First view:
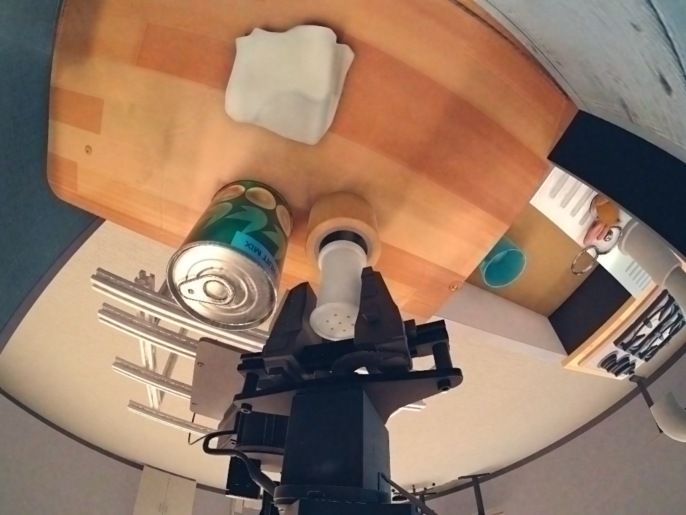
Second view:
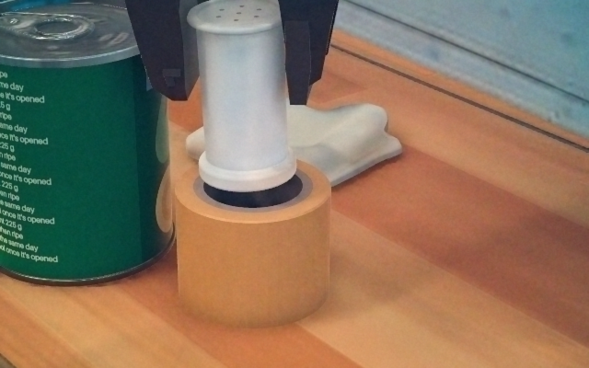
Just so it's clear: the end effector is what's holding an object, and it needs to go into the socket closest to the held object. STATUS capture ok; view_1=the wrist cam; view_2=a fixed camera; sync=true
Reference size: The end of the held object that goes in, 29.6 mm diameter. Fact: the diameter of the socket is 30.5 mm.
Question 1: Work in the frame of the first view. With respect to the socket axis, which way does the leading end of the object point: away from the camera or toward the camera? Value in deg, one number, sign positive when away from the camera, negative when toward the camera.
-1
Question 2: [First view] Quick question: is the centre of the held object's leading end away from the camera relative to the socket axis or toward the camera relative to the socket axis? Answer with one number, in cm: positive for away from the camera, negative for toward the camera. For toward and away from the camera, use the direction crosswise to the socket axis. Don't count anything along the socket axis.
0.23
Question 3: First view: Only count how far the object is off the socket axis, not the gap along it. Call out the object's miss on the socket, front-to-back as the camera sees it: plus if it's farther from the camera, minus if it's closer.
+2.3 mm
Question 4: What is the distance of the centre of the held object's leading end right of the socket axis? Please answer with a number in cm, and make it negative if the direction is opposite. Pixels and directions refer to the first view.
-0.06
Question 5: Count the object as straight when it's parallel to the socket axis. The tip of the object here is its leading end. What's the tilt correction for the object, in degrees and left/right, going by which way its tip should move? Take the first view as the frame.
2° left
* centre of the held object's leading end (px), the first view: (342, 259)
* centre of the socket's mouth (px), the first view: (343, 250)
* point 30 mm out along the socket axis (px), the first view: (344, 283)
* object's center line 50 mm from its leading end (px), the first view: (340, 322)
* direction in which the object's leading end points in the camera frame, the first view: [0.02, -0.62, 0.79]
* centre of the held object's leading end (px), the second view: (248, 171)
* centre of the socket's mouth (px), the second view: (253, 185)
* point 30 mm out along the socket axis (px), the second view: (252, 94)
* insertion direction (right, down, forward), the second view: [-0.01, 0.90, 0.44]
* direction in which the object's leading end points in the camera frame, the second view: [0.04, 0.90, 0.43]
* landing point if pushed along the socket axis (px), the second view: (248, 187)
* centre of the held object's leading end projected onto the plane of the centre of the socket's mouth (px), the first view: (342, 253)
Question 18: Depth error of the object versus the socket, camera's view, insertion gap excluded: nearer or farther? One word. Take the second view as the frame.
nearer
